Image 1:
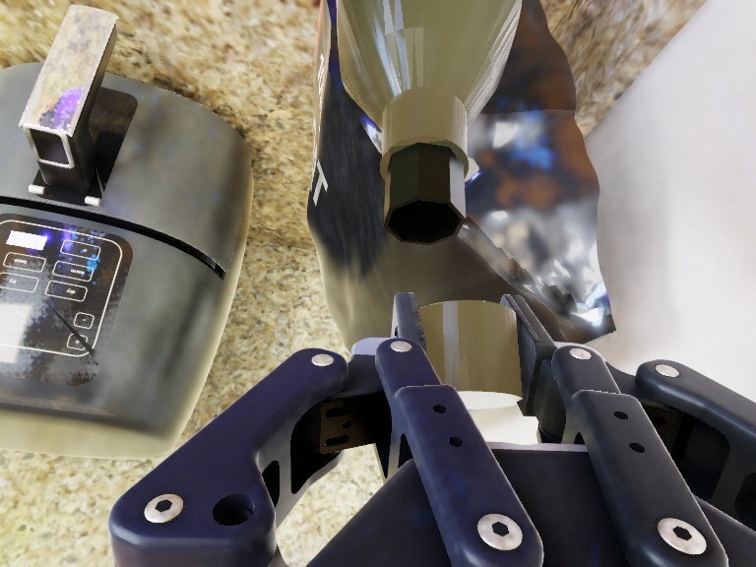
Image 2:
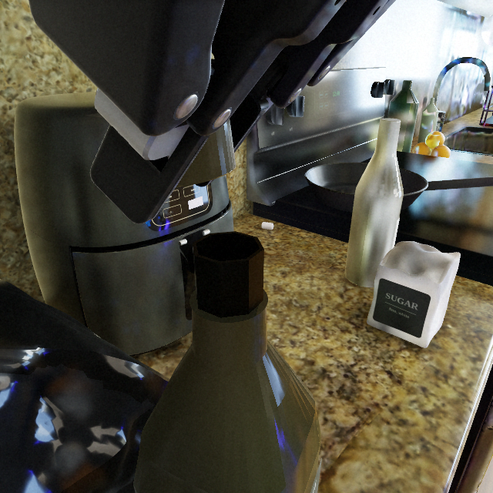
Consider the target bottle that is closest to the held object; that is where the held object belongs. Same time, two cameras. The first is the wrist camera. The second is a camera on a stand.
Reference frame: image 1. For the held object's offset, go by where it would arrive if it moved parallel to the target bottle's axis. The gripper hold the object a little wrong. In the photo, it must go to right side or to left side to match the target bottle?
Left side

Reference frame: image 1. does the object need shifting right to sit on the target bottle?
no

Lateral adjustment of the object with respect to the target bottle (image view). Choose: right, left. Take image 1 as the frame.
Left

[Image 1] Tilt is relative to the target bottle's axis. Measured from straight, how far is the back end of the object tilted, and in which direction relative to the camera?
7°, away from the camera

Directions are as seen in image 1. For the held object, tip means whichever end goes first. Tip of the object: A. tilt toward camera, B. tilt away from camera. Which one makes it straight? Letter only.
B

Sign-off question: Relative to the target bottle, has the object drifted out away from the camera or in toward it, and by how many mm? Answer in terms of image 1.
Out away from the camera, 9.2 mm

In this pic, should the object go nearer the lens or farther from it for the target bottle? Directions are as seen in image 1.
Nearer

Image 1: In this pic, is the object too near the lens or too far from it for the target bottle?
Too far
